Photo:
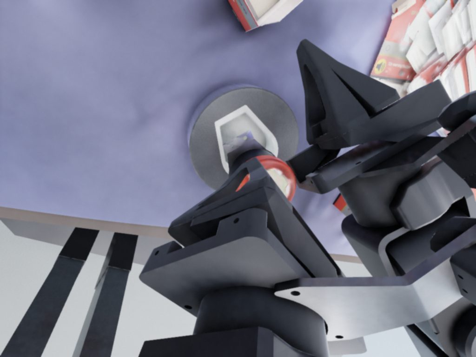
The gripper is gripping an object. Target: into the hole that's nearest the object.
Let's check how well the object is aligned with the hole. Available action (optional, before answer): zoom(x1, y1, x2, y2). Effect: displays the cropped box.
zoom(180, 70, 310, 200)
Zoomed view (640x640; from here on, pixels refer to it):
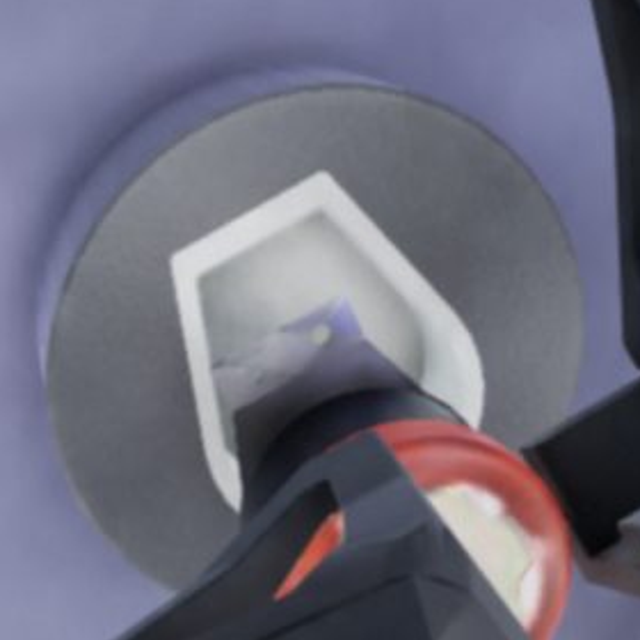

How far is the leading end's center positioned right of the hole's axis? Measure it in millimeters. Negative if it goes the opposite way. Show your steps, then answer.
Leading end at [351, 477], hole at [330, 383]
Gap along the axis ≈ 30.0 mm
Pushed straight in, it lands at [310, 420]
Its miss has a component of 19.3 px left
Scale that way ≈ 4.46 px/mm
Offset = 19.3 / 4.46 = 4.3 mm
Answer: -4.3

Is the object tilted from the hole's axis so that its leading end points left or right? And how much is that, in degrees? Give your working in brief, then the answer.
Leading end at [351, 477]
10 mm back along its center line: [364, 495]
If it were straight, that would be at [367, 499]
The difference has a component of 3.1 px left
At about 5.16 px/mm, that's 3.1 / 5.16 = 0.6 mm
Its tail end leans asin(0.6 / 10) = 3° that way, so its leading end points right
Answer: 3° right

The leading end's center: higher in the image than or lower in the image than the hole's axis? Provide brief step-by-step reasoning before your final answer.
Leading end at [351, 477], hole at [330, 383]
Gap along the axis ≈ 30.0 mm
Pushed straight in, it lands at [310, 420]
Its miss has a component of 35.5 px down in the image
Scale that way ≈ 4.35 px/mm
Offset = 35.5 / 4.35 = 8.2 mm
Answer: lower

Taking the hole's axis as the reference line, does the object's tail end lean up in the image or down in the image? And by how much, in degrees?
5° up

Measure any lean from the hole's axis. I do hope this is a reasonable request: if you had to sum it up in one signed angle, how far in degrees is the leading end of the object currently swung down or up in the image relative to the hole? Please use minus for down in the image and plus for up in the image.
-5°
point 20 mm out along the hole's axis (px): [358, 417]
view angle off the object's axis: 24°
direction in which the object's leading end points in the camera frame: [-0.18, -0.38, 0.91]
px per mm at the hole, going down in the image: 4.4
